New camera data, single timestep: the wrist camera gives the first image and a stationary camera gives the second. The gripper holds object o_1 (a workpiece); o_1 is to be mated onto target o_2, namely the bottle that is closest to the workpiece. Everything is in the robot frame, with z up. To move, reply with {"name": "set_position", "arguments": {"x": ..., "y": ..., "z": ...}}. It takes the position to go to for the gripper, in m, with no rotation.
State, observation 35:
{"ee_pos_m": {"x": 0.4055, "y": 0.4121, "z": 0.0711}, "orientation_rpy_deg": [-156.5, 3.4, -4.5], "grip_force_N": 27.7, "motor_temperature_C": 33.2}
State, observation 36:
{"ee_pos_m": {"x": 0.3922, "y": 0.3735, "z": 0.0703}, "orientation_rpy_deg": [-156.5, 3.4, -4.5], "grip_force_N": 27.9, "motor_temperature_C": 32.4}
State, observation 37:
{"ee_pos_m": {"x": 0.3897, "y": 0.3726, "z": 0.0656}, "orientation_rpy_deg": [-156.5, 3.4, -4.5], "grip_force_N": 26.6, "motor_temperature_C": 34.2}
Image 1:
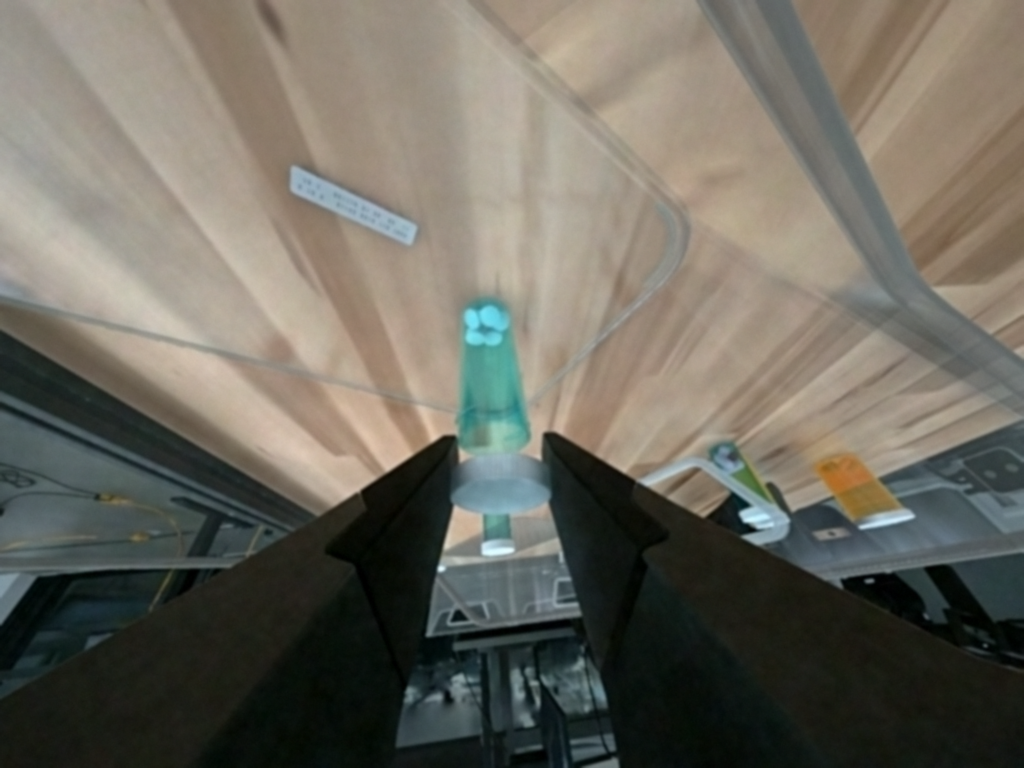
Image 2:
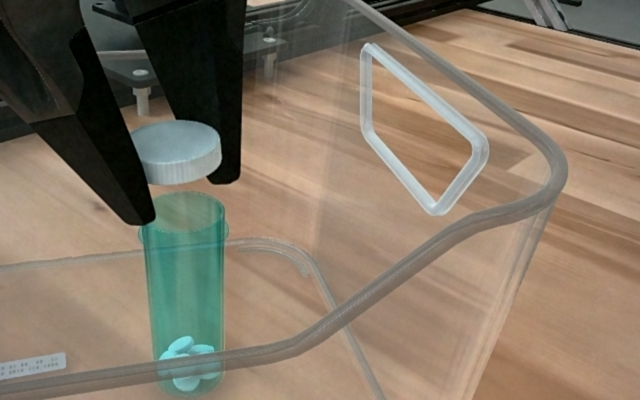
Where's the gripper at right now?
{"x": 0.3897, "y": 0.3726, "z": 0.0656}
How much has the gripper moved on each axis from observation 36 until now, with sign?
{"x": -0.0025, "y": -0.0009, "z": -0.0047}
